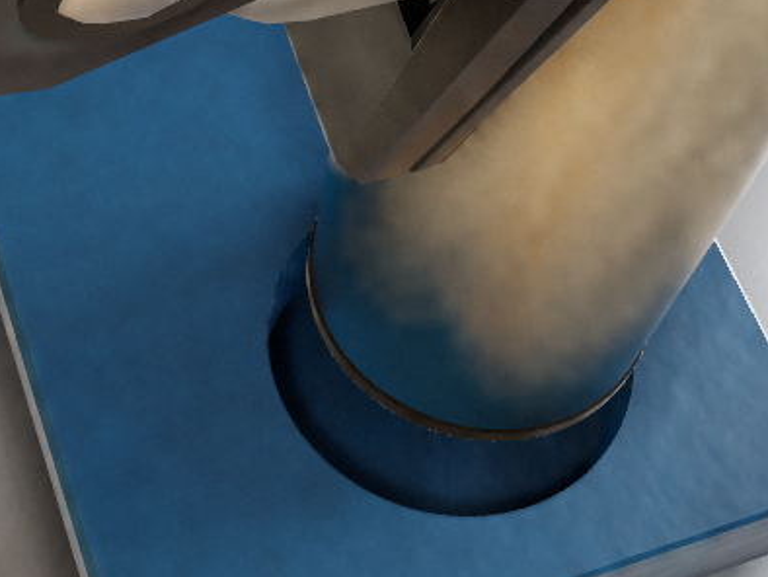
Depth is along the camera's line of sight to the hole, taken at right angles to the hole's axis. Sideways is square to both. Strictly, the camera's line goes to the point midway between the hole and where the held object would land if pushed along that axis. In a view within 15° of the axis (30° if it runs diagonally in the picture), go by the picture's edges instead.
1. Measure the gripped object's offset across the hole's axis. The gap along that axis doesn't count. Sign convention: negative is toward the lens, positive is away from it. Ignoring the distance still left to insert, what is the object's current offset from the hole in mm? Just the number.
5.3
